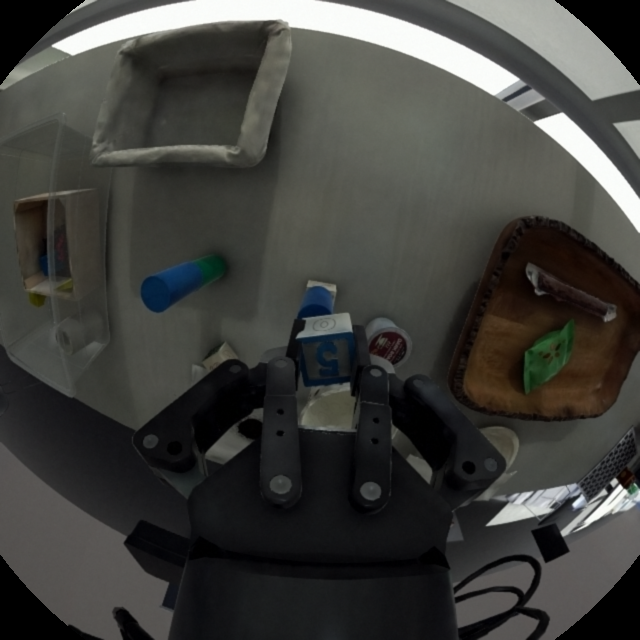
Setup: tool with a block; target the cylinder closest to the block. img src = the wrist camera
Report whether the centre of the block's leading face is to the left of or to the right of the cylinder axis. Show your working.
Leading end at [328, 337], cylinder at [315, 321]
Gap along the axis ≈ 48.8 mm
Pushed straight on, it lands at [328, 311]
Its miss has a component of 12.4 px to the right
Scale that way ≈ 1.27 px/mm
Offset = 12.4 / 1.27 = 9.8 mm
Answer: right
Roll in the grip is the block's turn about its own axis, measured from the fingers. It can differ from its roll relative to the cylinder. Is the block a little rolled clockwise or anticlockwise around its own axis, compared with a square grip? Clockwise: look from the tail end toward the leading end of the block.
anticlockwise
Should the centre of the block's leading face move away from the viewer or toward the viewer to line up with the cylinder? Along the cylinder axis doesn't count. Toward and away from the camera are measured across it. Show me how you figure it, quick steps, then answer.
Leading end at [328, 337], cylinder at [315, 321]
Gap along the axis ≈ 48.8 mm
Pushed straight on, it lands at [328, 311]
Its miss has a component of 10.4 px toward the viewer
Scale that way ≈ 1.2 px/mm
Offset = 10.4 / 1.2 = 8.7 mm
Answer: away
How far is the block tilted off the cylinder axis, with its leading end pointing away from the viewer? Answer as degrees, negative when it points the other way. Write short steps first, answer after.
If it were straight, the block would be seen about 25° from end-on
It's seen about 25° from end-on
Its tail end leans 25 - 25 = 0°
Answer: 0
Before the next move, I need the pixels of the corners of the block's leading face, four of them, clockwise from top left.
[300, 318], [349, 312], [353, 356], [308, 361]
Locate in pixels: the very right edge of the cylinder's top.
[333, 322]
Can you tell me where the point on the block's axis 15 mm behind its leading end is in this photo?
[327, 349]
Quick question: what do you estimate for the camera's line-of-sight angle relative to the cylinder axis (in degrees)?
21
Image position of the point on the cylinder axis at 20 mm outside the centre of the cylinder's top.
[313, 331]
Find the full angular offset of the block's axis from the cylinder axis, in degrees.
0
